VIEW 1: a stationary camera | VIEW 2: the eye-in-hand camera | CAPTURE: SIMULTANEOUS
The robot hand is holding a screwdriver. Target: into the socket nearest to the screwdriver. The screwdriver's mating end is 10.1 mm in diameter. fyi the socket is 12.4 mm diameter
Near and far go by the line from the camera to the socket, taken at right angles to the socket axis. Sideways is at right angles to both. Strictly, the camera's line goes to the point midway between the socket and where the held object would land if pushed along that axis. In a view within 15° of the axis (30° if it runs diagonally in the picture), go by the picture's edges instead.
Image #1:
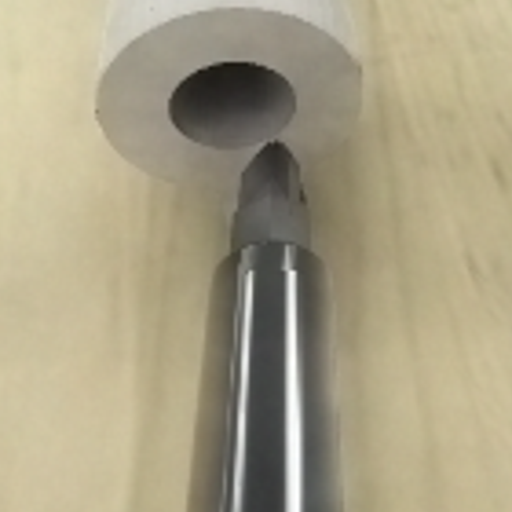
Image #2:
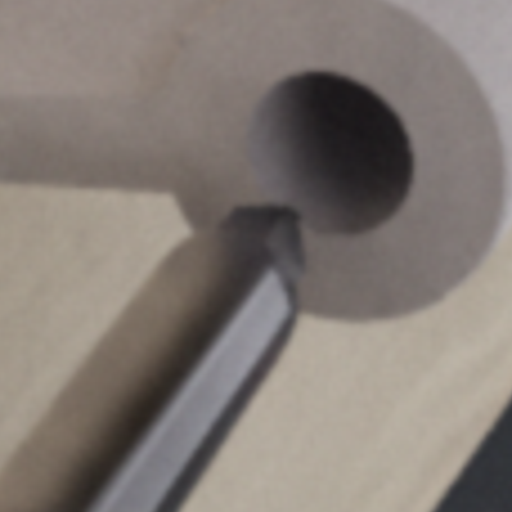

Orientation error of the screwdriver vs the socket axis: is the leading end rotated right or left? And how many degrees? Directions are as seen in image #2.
2° left
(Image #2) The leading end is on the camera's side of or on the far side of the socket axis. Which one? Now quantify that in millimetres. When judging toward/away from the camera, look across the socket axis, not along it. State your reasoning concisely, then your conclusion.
Image #2: leading end at (282, 220), socket at (329, 154)
Image #1: leading end at (274, 149), socket at (233, 107)
Let g be the gap along the axis, d the offset away from image #2's camera, and s the offset to the right in image #2
s ≈ 0.6 mm
In image #2 it looks 5.6 mm out along the axis: 0.51 g + 0.86 d = 5.6
In image #1 it looks 4.2 mm out along the axis: 0.73 g + 0.39 d - 0.55 s = 4.2
Solving: g = 4.0 mm, d = 4.1 mm
Answer: 4.1 mm to the far side
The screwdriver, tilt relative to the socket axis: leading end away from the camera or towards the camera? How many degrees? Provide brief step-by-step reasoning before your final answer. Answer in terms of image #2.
If it were straight, the screwdriver would be seen about 32° from end-on
It's seen about 25° from end-on
Its rear end leans 32 - 25 = 7° towards the camera, so its leading end points away from the camera
Answer: 7° away
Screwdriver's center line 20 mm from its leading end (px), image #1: (269, 338)
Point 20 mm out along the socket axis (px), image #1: (239, 295)
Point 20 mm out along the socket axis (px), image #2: (226, 270)
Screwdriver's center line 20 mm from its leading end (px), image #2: (207, 325)
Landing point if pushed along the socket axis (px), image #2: (301, 198)
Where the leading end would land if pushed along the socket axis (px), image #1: (271, 118)
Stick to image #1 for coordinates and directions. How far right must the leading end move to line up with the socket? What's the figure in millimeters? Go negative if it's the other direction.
-3.7
